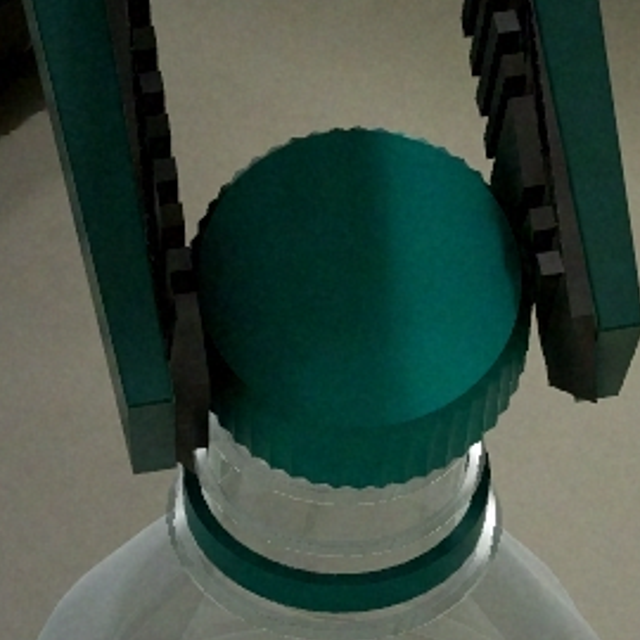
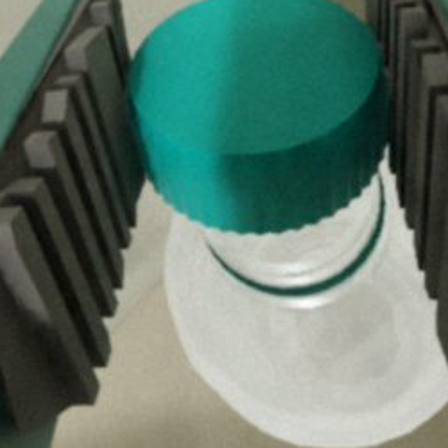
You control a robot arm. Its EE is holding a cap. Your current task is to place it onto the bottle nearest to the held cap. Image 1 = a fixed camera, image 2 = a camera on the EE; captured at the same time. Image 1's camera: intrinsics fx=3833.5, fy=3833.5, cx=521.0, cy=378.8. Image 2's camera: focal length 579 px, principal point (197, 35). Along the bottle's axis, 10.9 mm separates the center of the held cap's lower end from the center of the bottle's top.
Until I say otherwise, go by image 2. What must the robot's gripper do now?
Tilt the cap's back end 11 degrees to the left and 18 degrees nearer to the camera, pivoting on its leading end. Move the cap 2.8 mm nearer to the camera. Then guide it straight on.
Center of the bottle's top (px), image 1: (341, 388)
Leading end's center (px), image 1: (357, 328)
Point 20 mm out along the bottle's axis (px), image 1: (350, 238)
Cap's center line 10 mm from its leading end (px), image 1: (359, 285)
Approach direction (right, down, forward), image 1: [-0.07, 0.69, 0.72]
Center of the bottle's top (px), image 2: (277, 172)
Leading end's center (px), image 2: (259, 127)
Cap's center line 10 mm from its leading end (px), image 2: (251, 70)
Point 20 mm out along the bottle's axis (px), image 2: (253, 119)
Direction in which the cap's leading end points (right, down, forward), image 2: [0.16, 0.78, 0.61]
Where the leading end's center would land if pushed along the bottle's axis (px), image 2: (271, 154)
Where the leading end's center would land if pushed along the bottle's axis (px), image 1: (352, 409)
